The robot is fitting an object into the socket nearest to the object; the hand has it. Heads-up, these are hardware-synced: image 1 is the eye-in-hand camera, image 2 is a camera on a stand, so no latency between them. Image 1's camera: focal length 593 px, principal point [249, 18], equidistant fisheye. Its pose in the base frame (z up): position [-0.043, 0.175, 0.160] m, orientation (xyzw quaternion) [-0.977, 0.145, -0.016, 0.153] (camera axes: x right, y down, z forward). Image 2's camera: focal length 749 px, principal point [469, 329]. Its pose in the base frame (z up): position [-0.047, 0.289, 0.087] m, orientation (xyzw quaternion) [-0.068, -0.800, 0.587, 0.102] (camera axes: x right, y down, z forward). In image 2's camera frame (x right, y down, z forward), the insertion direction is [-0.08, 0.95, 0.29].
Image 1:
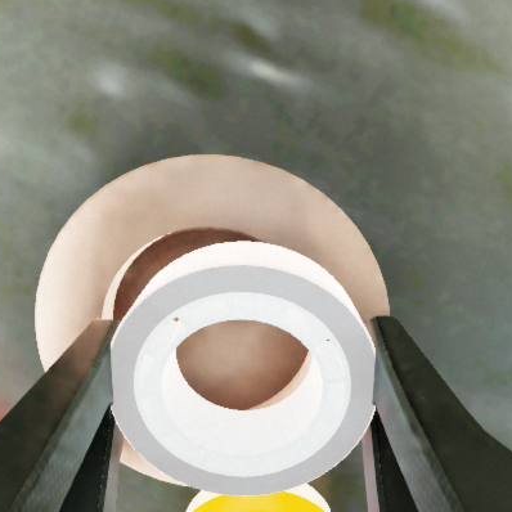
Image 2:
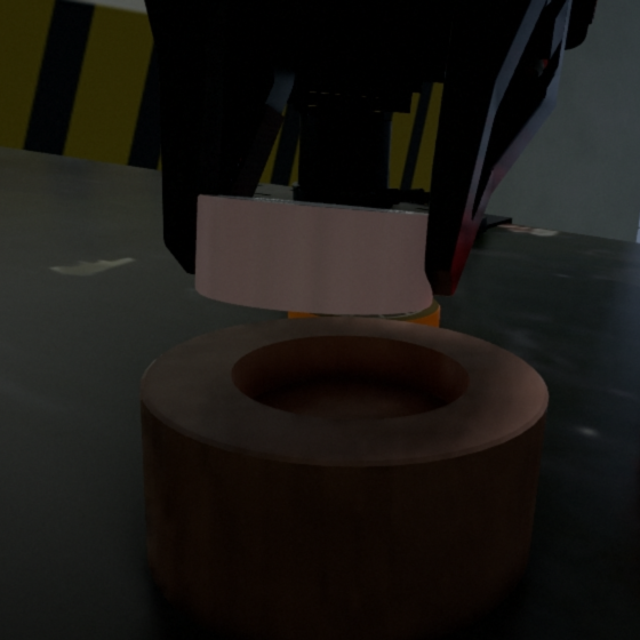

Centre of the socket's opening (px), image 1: [208, 332]
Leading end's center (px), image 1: [244, 352]
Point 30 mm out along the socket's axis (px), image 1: [193, 370]
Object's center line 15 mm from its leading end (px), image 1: [242, 385]
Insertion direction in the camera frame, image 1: [0.01, 0.30, 0.95]
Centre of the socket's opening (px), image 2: [353, 371]
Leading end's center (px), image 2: [317, 295]
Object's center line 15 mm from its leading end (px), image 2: [321, 216]
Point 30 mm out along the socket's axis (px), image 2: [359, 218]
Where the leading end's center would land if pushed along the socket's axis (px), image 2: [315, 366]
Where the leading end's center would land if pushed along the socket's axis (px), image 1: [245, 335]
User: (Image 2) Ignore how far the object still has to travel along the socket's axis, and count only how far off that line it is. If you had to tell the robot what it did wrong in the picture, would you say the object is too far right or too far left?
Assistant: I'd say it's too far left.
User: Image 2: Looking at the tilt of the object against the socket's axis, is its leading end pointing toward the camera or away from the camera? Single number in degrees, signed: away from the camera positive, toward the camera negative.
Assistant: -7
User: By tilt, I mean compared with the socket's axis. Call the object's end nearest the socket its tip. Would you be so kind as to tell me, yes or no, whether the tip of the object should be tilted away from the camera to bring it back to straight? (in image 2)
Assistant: Yes
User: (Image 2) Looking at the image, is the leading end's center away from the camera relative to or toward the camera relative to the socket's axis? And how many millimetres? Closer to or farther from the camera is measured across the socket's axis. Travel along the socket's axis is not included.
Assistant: Away, 2 mm
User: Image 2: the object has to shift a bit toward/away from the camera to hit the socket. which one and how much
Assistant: toward, 2 mm
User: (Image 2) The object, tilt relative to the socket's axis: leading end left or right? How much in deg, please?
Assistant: Left, 2°
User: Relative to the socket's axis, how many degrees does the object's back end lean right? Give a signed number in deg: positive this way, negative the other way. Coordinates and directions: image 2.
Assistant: 2
